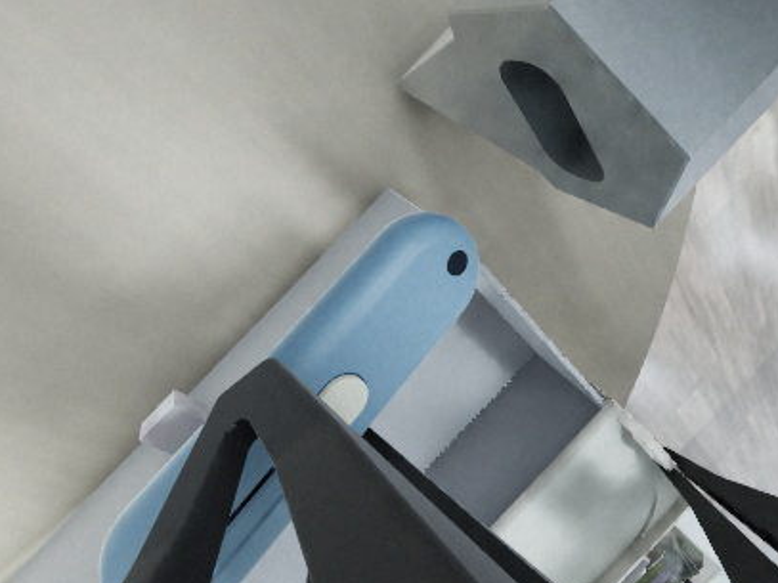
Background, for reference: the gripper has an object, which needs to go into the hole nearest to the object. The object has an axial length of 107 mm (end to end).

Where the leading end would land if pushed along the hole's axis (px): (542, 143)
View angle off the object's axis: 70 deg
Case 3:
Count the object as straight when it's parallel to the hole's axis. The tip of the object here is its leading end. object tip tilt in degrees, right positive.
-2
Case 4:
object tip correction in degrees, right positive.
2
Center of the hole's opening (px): (552, 125)
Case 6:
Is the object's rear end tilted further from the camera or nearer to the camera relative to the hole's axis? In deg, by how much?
13 deg nearer
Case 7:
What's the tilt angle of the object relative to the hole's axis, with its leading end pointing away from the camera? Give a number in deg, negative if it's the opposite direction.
13
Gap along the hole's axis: 29.7 mm
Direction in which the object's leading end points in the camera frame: [0.64, -0.74, 0.22]
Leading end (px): (461, 229)
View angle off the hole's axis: 68 deg
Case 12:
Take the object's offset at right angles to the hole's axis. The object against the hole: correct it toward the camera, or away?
toward the camera
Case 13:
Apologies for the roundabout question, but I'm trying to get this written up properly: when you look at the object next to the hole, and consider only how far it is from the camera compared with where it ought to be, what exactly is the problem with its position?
It's too far from the camera
